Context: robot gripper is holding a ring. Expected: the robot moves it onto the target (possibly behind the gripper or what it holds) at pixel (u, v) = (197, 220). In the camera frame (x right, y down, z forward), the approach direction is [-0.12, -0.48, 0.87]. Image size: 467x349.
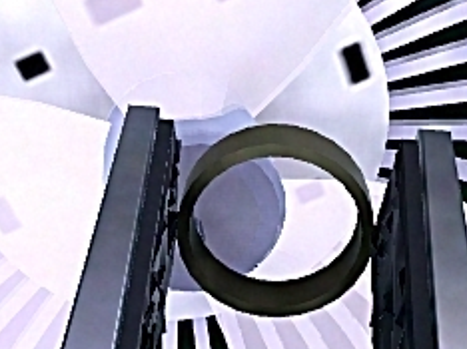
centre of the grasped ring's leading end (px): (275, 211)
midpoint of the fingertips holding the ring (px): (280, 180)
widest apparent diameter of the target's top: 177 px
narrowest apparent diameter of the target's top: 153 px
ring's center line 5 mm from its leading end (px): (274, 227)
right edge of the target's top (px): (282, 194)
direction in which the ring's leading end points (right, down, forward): [0.08, -0.48, 0.87]
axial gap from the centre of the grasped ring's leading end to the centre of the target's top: 10.2 mm
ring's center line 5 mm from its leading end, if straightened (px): (281, 227)
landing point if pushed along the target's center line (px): (263, 181)
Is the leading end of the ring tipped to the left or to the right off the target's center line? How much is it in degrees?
right, 11°
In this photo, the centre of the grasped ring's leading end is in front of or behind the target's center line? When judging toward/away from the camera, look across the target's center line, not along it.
in front
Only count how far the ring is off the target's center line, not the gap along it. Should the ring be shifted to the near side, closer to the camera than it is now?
No
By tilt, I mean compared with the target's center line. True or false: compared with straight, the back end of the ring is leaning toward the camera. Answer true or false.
true
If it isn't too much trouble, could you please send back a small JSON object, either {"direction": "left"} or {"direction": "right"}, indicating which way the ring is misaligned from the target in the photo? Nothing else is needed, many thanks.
{"direction": "right"}
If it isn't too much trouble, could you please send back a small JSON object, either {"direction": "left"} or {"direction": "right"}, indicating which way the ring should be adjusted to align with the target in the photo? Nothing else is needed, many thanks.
{"direction": "left"}
